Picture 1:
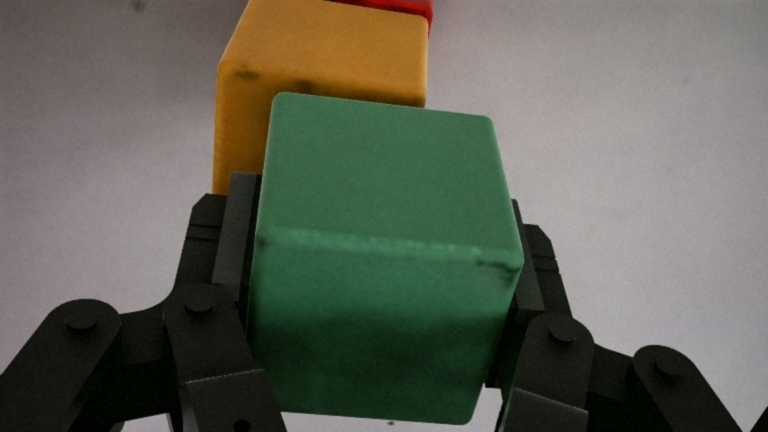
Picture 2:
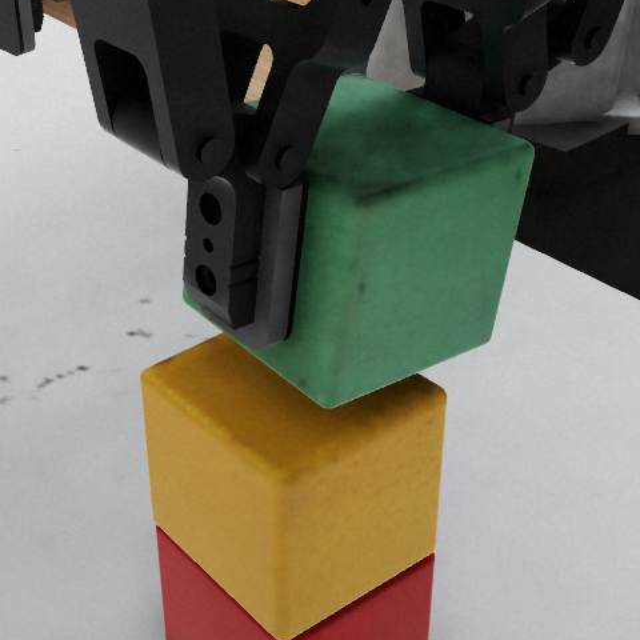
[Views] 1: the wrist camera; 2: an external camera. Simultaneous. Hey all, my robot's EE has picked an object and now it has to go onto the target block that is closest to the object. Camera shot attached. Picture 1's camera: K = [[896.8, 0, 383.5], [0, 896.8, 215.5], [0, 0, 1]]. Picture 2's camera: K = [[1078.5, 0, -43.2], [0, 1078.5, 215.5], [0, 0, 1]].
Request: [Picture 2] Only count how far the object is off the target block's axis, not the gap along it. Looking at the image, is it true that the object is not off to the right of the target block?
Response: No

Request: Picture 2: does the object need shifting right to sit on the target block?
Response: no

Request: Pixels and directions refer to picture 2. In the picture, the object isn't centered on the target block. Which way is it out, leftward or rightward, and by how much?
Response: Rightward, 9.0 mm

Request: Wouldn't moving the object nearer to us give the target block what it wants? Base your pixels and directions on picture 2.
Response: Yes

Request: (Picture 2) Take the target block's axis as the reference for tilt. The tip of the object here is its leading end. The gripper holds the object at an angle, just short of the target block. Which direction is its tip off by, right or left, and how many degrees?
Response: Left, 6 degrees

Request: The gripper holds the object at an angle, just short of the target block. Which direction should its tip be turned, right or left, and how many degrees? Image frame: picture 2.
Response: Right, 6 degrees

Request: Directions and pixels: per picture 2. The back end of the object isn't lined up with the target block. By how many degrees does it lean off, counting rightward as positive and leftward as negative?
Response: +6°
